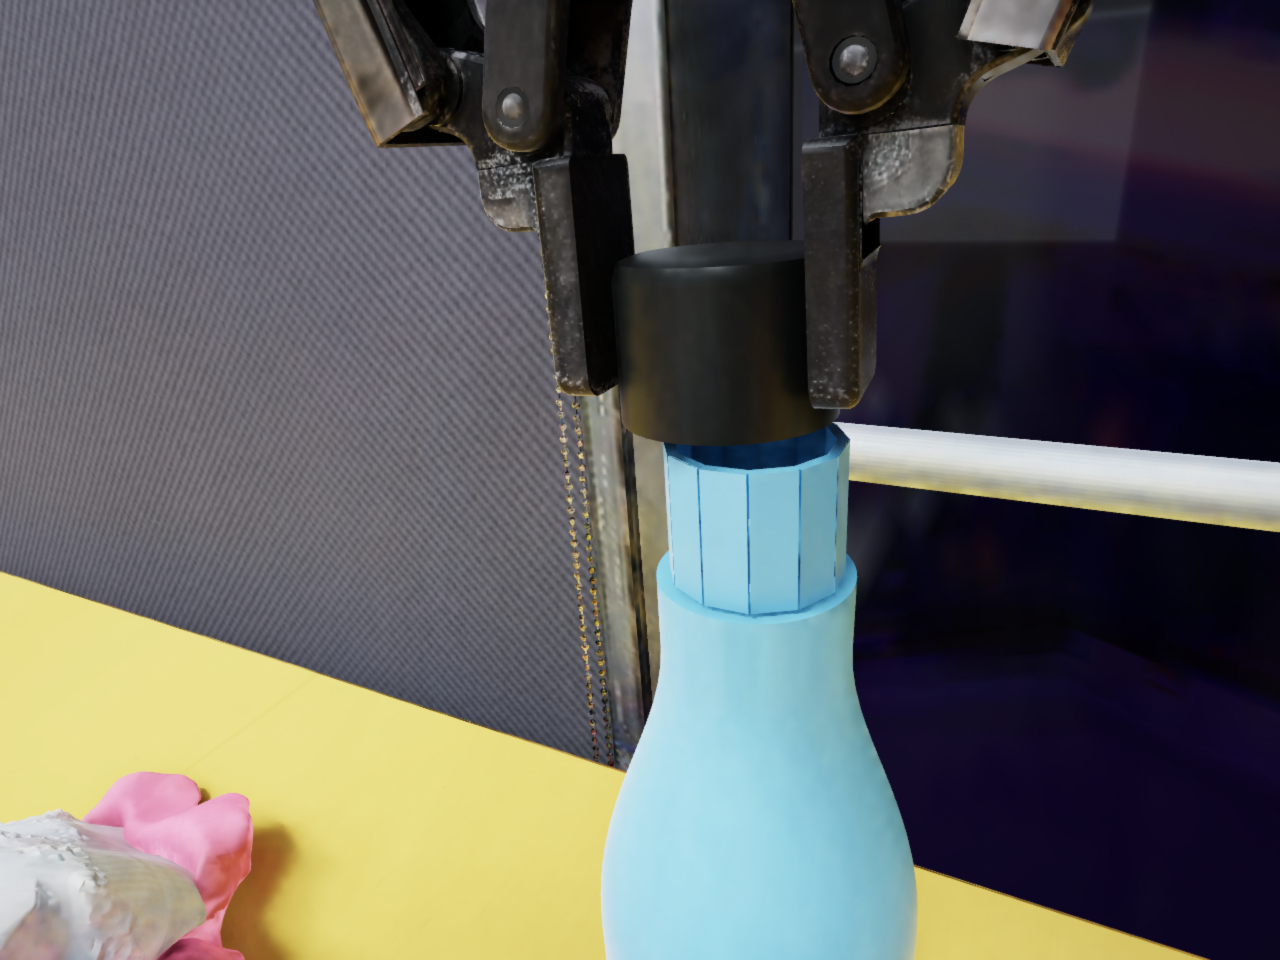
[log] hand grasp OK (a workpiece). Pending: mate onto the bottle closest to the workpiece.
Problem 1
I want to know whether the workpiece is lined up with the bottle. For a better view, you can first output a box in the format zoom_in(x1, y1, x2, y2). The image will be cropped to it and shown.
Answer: zoom_in(540, 160, 930, 550)
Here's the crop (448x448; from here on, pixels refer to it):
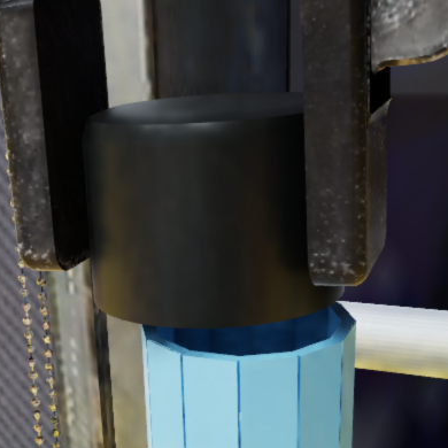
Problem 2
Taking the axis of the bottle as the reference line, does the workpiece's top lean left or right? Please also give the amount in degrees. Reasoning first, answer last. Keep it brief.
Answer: Leading end at (217, 291)
20 mm back along its center line: (212, 158)
If it were straight, that would be at (214, 159)
The difference has a component of 2.1 px left
At about 6.97 px/mm, that's 2.1 / 6.97 = 0.3 mm
Its top leans asin(0.3 / 20) = 1° that way, so its leading end points right
So: Left, 1 degree
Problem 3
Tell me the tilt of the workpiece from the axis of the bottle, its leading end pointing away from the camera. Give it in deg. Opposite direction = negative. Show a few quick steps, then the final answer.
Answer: Leading end at (217, 291)
20 mm back along its center line: (212, 158)
If it were straight, that would be at (214, 159)
The difference has a component of 1.6 px farther from the camera
At about 1.33 px/mm, that's 1.6 / 1.33 = 1.2 mm
Its top leans asin(1.2 / 20) = 3° that way, so its leading end points closer to the camera
So: -3
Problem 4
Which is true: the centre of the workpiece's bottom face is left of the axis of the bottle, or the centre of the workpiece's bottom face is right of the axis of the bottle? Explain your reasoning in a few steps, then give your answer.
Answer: Leading end at (217, 291), bottle at (246, 319)
Gap along the axis ≈ 3.6 mm
Pushed straight on, it lands at (217, 314)
Its miss has a component of 28.2 px left
Scale that way ≈ 6.64 px/mm
Offset = 28.2 / 6.64 = 4.2 mm
So: Left
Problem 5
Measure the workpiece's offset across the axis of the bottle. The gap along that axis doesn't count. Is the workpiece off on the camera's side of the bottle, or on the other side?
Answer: the other side
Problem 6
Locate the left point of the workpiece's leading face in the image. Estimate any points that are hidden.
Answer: (95, 297)
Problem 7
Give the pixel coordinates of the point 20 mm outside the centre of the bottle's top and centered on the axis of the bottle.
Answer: (244, 187)
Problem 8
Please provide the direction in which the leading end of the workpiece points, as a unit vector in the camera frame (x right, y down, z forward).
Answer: [0.07, 0.94, 0.33]
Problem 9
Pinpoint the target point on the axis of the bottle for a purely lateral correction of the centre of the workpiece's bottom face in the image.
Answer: (245, 296)
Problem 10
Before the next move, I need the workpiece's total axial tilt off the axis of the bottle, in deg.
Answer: 3 degrees
